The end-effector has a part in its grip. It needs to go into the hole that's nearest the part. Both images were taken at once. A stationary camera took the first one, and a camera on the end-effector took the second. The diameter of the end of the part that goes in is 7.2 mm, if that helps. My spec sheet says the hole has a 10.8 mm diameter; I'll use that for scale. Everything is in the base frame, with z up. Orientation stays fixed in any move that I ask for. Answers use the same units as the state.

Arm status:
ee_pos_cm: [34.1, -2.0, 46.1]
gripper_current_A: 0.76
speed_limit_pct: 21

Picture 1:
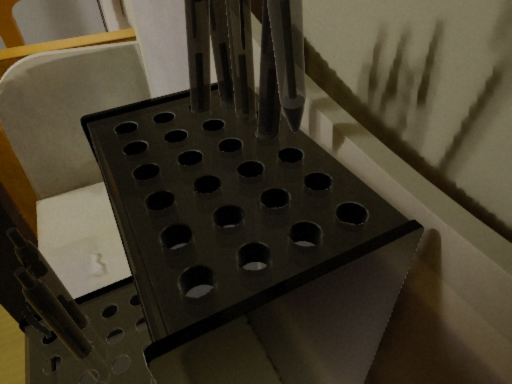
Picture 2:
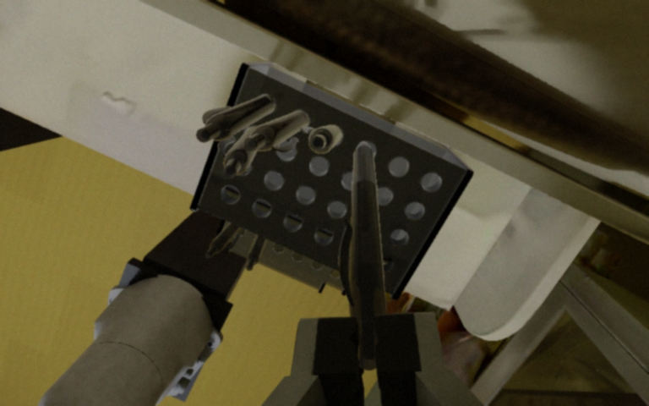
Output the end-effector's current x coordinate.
34.1
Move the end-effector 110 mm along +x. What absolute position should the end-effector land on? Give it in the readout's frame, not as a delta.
[45.1, -2.0, 46.1]
